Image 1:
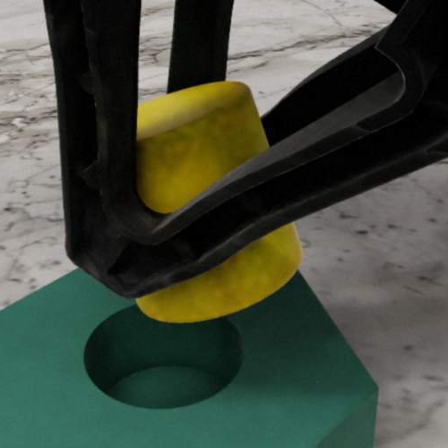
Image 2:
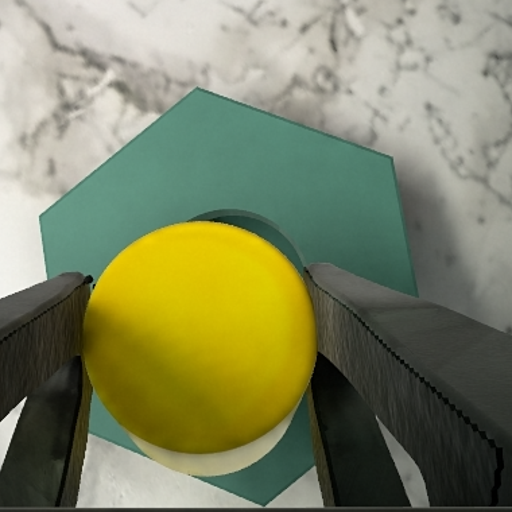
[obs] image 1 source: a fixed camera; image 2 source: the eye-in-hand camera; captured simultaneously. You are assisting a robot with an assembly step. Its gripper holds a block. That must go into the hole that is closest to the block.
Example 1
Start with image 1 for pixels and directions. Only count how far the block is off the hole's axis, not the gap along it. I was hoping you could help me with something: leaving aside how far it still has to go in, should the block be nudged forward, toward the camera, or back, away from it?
back
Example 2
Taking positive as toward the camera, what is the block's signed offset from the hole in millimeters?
+8.2 mm
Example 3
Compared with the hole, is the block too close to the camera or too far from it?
Too close
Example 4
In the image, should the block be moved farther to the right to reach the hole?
No
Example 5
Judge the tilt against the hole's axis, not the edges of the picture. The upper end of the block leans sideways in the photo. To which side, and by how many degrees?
Left, 16.3°
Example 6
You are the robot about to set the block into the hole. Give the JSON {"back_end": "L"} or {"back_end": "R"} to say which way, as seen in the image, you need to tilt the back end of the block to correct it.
{"back_end": "R"}
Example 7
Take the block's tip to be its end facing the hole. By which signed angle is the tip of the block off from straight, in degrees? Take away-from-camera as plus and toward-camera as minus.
-11.4°
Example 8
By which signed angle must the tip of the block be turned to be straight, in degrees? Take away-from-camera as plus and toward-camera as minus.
+11.4°
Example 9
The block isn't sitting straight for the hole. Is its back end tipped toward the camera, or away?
Away
